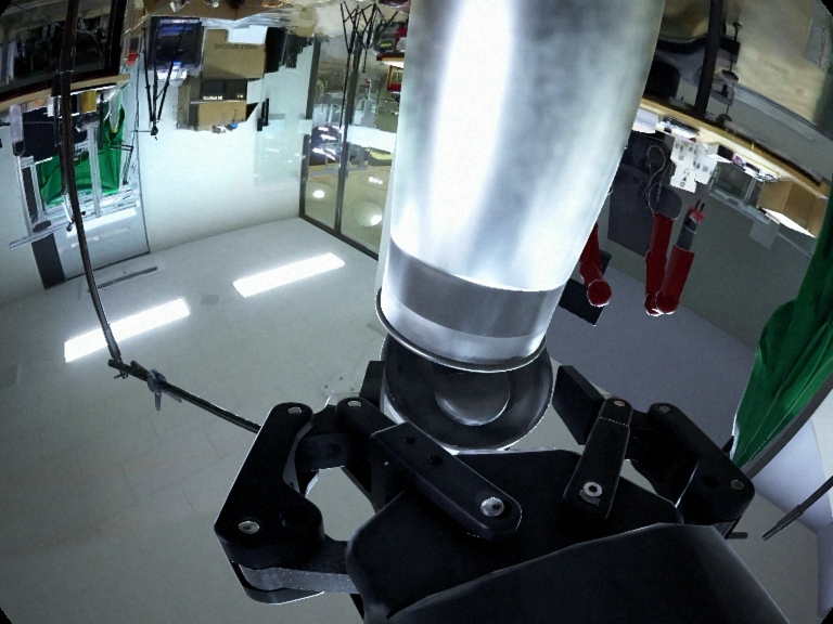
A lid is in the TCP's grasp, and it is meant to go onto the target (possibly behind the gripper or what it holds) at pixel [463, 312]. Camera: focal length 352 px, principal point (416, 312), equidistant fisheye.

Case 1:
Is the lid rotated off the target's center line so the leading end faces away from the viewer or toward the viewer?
Toward
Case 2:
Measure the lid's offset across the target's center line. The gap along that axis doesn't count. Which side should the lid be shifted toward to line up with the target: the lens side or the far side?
the far side
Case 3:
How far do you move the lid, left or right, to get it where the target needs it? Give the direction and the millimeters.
11.0 mm left
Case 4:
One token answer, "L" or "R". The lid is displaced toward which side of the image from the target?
R
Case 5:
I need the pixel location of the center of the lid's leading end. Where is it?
(471, 363)
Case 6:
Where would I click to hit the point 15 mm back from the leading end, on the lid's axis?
(464, 376)
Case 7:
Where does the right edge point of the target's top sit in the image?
(546, 338)
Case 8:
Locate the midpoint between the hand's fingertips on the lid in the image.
(469, 373)
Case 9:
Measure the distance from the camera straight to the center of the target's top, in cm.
16.8 cm
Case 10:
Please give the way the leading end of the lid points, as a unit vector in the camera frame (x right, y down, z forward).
[0.09, -0.57, -0.82]
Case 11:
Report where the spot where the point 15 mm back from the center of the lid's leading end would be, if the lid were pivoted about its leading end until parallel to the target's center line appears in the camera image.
(463, 384)
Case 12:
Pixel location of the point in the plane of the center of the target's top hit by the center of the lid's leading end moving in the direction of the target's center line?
(482, 331)
